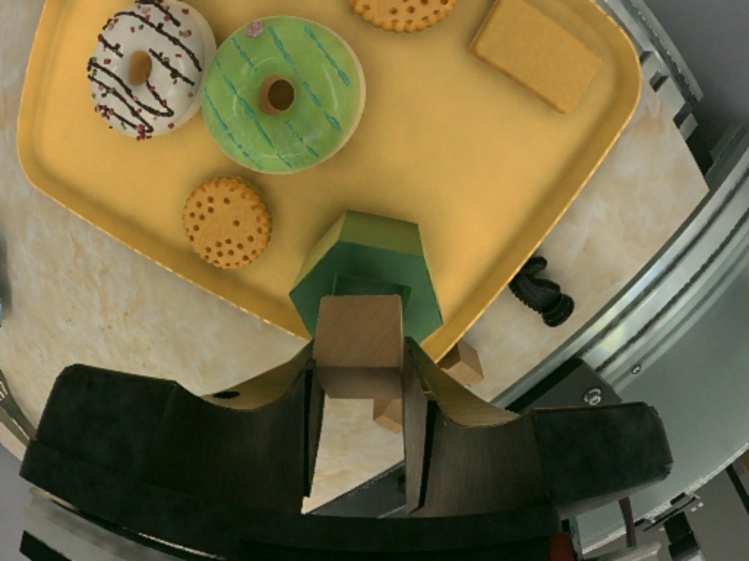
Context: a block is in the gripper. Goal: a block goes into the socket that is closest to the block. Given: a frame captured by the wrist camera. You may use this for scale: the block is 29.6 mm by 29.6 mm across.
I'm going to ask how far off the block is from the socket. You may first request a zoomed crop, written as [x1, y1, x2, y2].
[270, 210, 470, 410]
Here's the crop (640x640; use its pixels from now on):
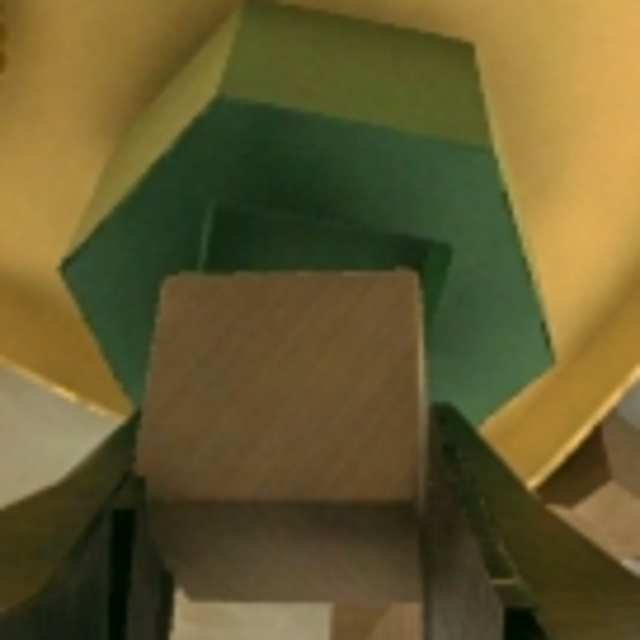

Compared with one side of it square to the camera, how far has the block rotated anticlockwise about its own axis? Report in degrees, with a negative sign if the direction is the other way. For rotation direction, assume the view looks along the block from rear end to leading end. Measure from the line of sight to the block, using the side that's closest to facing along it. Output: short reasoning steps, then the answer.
Across its leading end, its midline runs from [187, 342] to [423, 338]
Square to the camera, that would run from [185, 331] to [422, 349]
So it's rolled about 9° anticlockwise
So: 9

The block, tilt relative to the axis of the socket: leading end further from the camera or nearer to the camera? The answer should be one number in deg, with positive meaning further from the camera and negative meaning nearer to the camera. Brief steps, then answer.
If it were straight, the block would be seen about 36° from end-on
It's seen about 56° from end-on
Its rear end leans 56 - 36 = 20° further from the camera, so its leading end points nearer to the camera
So: -20

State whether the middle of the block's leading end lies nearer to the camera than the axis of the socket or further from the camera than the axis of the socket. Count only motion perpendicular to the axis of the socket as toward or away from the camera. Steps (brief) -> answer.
Leading end at [303, 341], socket at [309, 321]
Gap along the axis ≈ 10.7 mm
Pushed straight in, it lands at [308, 294]
Its miss has a component of 27.5 px nearer to the camera
Scale that way ≈ 6.19 px/mm
Offset = 27.5 / 6.19 = 4.4 mm
So: nearer

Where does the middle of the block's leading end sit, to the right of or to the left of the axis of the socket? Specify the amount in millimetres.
0.5 mm left

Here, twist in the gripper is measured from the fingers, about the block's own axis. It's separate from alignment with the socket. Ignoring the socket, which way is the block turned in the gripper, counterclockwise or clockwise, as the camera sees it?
It's turned counterclockwise in the gripper.

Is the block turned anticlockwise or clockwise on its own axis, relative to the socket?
anticlockwise

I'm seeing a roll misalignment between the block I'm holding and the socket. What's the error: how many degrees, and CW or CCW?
16° CCW

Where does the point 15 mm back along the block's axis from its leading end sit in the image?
[295, 446]

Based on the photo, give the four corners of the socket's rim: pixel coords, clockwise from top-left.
[209, 196], [456, 244], [399, 431], [177, 390]

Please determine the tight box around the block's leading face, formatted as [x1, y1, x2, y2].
[162, 266, 427, 402]

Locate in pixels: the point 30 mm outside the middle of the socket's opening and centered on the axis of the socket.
[294, 471]

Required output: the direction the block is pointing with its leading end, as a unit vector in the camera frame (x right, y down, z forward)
[0.05, -0.77, 0.64]

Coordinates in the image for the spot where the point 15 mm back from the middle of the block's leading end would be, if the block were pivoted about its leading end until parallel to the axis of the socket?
[295, 417]

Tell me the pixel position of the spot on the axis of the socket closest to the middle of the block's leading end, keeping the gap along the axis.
[305, 369]
